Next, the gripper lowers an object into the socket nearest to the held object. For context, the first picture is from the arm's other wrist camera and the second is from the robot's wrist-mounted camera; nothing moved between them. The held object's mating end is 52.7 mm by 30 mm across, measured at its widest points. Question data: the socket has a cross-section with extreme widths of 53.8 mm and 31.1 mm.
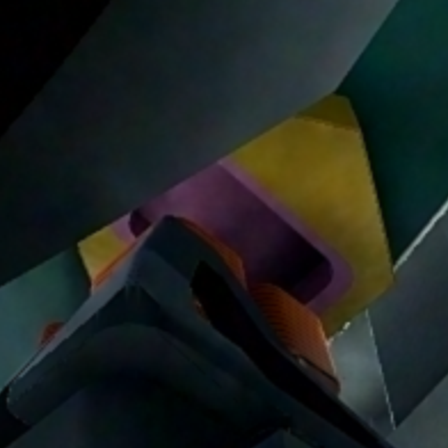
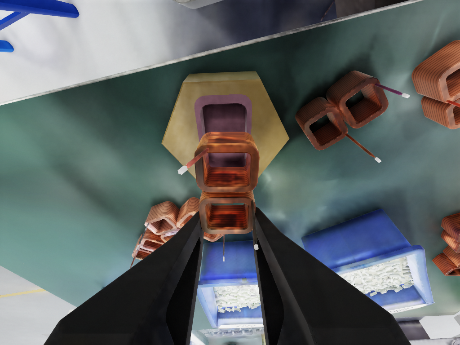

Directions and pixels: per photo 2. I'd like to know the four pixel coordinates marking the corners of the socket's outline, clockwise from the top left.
(198, 104), (247, 102), (246, 170), (207, 171)

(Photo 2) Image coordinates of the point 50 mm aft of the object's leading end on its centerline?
(225, 236)

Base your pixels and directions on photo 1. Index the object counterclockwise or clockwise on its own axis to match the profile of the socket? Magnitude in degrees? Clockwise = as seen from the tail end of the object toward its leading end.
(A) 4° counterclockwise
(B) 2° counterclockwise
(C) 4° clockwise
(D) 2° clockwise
B

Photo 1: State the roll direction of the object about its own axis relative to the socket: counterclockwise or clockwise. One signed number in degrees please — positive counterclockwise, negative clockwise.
-2

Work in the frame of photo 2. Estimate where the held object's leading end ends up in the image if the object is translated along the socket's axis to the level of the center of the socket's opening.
(227, 147)

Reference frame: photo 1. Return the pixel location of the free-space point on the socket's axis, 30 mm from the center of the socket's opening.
(231, 310)

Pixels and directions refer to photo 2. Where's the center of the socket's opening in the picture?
(225, 141)

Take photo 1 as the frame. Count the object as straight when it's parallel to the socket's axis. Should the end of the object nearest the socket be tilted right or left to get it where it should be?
right

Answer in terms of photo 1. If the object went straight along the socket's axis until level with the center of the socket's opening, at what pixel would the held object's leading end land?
(214, 241)

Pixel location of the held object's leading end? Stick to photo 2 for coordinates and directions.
(227, 174)

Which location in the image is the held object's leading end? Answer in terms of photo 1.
(209, 308)

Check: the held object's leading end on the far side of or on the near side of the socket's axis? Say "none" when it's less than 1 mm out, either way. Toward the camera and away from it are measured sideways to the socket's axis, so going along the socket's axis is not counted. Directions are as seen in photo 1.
near side

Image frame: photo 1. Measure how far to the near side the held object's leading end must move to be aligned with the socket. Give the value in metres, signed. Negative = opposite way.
-0.0021

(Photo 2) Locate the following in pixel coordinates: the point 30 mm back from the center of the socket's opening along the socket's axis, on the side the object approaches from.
(224, 165)

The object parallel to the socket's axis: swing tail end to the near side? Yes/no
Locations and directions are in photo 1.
yes

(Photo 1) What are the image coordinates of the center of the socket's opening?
(232, 249)
